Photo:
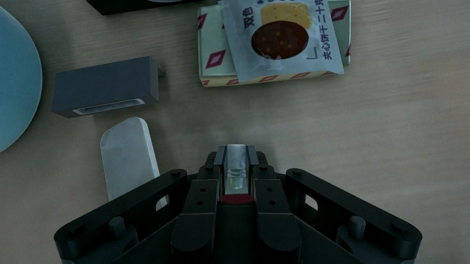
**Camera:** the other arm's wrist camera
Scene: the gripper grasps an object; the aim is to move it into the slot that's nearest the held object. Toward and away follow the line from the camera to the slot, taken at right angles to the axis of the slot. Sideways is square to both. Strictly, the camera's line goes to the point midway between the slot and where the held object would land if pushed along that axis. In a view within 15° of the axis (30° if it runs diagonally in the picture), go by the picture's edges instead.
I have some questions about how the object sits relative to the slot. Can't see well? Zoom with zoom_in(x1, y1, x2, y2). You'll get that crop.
zoom_in(60, 60, 200, 200)
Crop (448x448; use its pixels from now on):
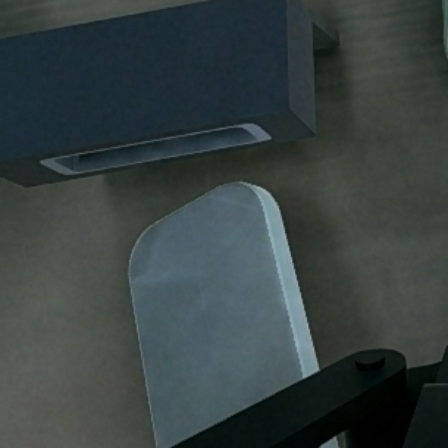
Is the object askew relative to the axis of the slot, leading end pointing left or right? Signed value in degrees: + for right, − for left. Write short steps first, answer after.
Leading end at [194, 206]
50 mm back along its center line: [228, 371]
If it were straight, that would be at [190, 381]
The difference has a component of 37.4 px right
At about 4.31 px/mm, that's 37.4 / 4.31 = 8.7 mm
Its back end leans asin(8.7 / 50) = 10° that way, so its leading end points left
Answer: -10
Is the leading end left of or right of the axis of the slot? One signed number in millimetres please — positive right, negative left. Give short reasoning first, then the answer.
Leading end at [194, 206], slot at [156, 149]
Gap along the axis ≈ 9.9 mm
Pushed straight in, it lands at [195, 174]
Its miss has a component of 39.3 px right
Scale that way ≈ 4.17 px/mm
Offset = 39.3 / 4.17 = 9.4 mm
Answer: 9.4
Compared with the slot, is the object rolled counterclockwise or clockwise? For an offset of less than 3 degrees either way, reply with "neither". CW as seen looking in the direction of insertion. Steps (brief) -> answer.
Across its leading end, its midline runs from [148, 232] to [242, 178]
Matched to the slot, that would run from [134, 228] to [254, 184]
So it's rolled about 16° counterclockwise
Answer: counterclockwise
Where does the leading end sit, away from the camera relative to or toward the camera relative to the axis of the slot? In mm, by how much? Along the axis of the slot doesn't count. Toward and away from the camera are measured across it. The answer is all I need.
14.4 mm away
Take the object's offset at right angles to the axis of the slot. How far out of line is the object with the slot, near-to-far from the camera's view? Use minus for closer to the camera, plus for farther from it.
+14.4 mm
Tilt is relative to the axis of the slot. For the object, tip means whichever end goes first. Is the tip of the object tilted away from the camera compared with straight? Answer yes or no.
yes
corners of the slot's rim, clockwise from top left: [50, 159], [241, 125], [259, 140], [76, 172]
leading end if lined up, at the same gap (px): [155, 183]
